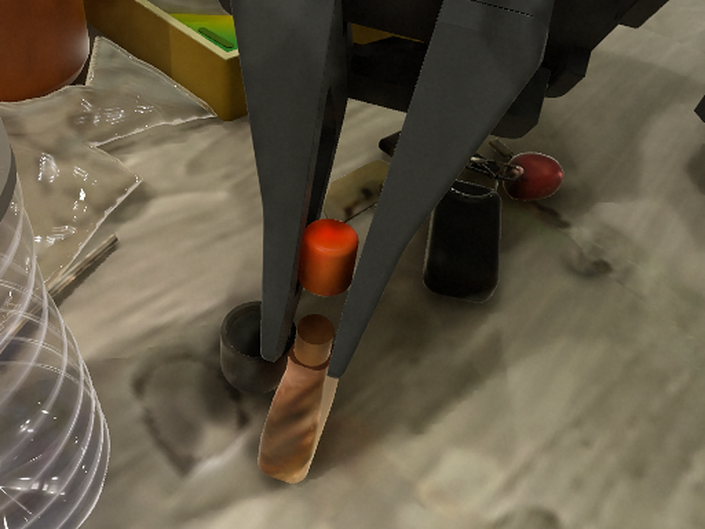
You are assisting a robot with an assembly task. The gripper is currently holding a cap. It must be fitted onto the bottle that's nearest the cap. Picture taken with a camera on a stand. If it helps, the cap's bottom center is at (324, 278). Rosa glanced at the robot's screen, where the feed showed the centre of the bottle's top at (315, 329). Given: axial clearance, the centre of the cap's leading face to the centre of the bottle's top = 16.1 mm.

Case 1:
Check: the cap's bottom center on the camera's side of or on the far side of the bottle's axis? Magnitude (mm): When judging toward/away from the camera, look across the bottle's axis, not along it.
Far side, 2.4 mm

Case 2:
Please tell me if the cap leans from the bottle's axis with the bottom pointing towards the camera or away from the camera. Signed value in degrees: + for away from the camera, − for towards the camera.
-3.5

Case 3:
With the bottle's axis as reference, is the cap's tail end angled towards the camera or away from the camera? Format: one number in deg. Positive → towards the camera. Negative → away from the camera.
-3.5
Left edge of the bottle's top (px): (297, 325)
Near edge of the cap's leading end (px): (320, 298)
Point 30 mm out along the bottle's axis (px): (332, 243)
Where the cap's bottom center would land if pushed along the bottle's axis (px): (316, 321)
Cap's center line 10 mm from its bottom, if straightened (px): (329, 248)
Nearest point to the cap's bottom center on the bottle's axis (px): (323, 286)
